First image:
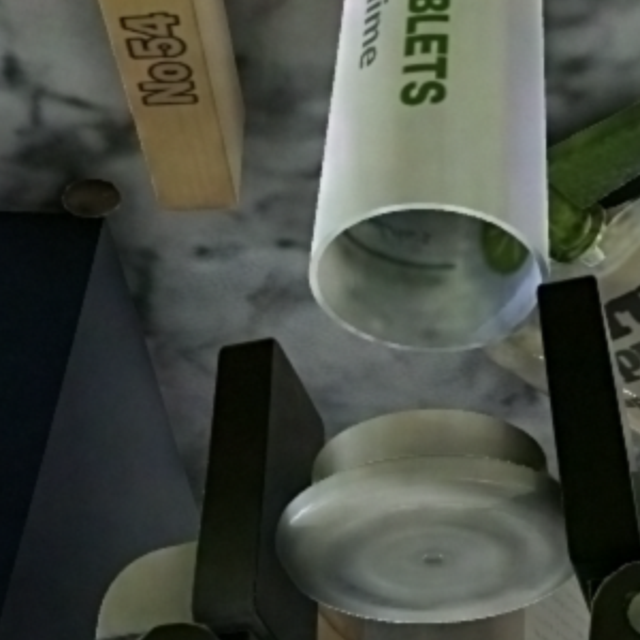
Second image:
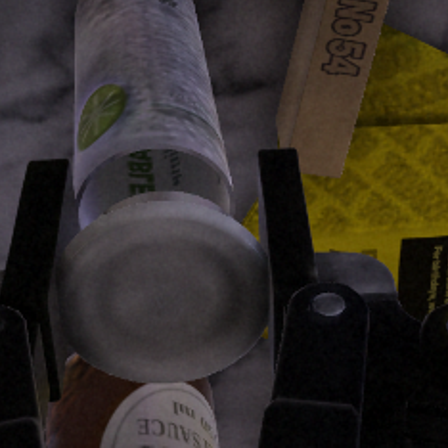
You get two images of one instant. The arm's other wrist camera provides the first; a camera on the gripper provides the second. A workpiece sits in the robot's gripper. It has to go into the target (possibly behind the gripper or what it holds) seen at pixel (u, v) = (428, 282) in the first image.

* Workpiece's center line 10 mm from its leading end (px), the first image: [433, 552]
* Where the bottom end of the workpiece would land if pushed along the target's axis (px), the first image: [436, 316]
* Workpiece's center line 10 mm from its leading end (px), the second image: [164, 299]

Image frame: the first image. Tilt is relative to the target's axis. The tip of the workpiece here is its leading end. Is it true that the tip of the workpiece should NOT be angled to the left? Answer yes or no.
yes

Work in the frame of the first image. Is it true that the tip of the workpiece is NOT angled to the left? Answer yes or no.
no
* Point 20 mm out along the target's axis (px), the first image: [422, 420]
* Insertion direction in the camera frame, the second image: [-0.17, -0.46, 0.87]
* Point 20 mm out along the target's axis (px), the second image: [161, 281]
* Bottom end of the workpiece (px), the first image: [429, 474]
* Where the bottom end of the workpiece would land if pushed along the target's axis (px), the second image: [156, 180]
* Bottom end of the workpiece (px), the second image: [164, 259]

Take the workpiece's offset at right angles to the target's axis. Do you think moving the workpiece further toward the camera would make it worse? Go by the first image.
No

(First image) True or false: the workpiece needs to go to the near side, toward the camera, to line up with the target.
True
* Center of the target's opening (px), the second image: [155, 211]

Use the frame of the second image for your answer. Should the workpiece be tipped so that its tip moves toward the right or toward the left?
Its tip should move toward the left.

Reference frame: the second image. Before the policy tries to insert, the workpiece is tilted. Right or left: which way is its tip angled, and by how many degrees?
Right, 4 degrees
